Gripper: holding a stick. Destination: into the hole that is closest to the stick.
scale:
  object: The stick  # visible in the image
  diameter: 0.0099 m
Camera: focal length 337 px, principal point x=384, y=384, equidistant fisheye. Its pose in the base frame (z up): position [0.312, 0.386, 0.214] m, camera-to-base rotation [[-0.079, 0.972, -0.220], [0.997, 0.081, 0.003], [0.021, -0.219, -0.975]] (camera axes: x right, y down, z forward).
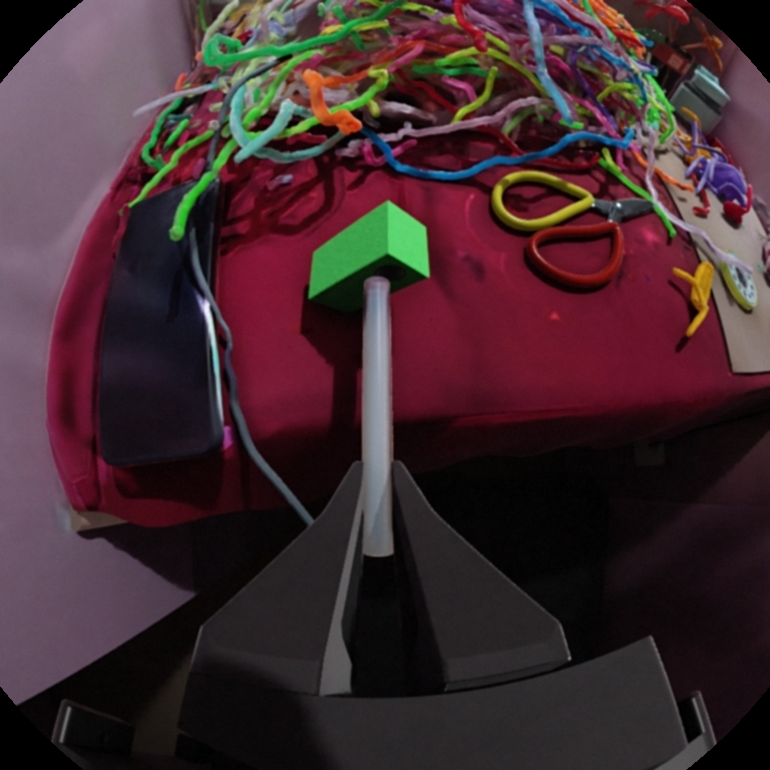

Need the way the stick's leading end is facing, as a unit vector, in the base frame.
[-0.99, -0.09, -0.08]

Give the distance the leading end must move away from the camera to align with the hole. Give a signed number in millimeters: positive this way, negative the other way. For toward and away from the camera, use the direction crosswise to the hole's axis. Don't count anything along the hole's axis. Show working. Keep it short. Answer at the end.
Leading end at x=376, y=283, hole at x=390, y=273
Gap along the axis ≈ 3.8 mm
Pushed straight in, it lands at x=376, y=275
Its miss has a component of 2.2 px away from the camera
Scale that way ≈ 1.31 px/mm
Offset = 2.2 / 1.31 = 1.7 mm
Answer: -1.7

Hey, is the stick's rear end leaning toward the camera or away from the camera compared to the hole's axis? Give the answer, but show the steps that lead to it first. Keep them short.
If it were straight, the stick would be seen about 60° from end-on
It's seen about 55° from end-on
Its rear end leans 60 - 55 = 5° toward the camera, so its leading end points away from the camera
Answer: toward

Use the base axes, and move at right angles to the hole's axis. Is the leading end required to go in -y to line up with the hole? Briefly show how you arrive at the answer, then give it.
Move right ≈ 5.2 mm, along [-0.08, 1.00, 0.01]
Move away from the camera ≈ -1.7 mm, along [0.00, 0.01, -1.00]
y: 5.2 × 1.0 + -1.7 × 0.01 = 5.2 mm
Answer: no

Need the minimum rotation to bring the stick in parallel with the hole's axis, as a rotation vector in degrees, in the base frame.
[0, 5, -1]

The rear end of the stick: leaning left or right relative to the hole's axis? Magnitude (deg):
1 degree right
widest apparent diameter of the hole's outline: 27 px
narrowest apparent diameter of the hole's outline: 14 px
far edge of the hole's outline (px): x=390, y=280
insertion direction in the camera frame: [0.00, -0.98, 0.22]
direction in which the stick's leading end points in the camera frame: [-0.01, -0.95, 0.30]
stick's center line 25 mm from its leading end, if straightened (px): x=376, y=343
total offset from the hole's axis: 5.5 mm
